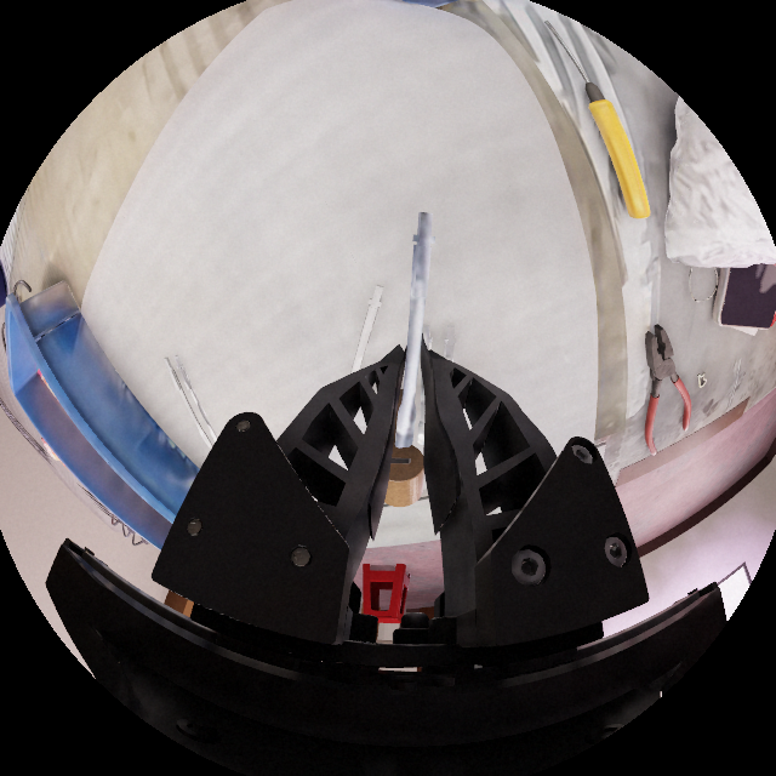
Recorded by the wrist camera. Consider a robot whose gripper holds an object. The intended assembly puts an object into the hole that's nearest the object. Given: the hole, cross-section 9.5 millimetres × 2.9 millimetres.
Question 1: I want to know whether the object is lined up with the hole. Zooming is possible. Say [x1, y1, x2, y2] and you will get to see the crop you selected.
[340, 370, 470, 500]
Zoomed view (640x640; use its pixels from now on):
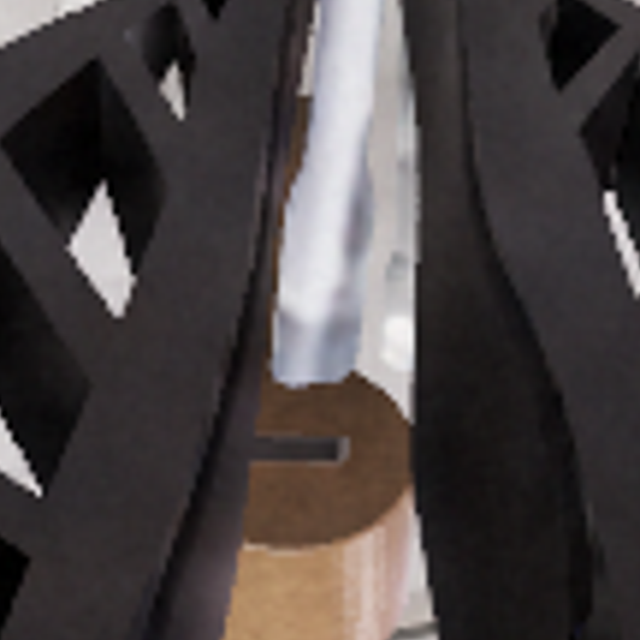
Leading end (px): (313, 381)
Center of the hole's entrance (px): (292, 449)
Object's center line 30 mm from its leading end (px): (344, 89)
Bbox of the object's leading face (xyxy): [269, 373, 354, 389]
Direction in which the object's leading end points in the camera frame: [-0.05, 0.87, 0.49]
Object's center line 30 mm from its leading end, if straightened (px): (308, 111)
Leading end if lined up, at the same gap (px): (289, 357)
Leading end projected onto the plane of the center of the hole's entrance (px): (314, 472)
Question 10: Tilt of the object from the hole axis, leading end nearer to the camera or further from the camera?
Nearer
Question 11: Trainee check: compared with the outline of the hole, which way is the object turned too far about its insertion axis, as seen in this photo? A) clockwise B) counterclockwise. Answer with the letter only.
B
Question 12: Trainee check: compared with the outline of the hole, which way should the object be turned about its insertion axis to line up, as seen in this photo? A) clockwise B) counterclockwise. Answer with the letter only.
A
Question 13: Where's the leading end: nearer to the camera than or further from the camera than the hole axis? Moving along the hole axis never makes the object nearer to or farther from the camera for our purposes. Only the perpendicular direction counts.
Nearer
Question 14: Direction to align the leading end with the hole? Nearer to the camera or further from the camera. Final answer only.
Further
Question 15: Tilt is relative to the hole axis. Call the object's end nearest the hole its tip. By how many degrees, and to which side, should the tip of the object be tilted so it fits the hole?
6° to the right
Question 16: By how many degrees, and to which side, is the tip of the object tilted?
6° to the left
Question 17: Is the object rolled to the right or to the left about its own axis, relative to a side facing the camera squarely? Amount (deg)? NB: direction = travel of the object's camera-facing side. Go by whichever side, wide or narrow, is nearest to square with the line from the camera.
Right, 18°
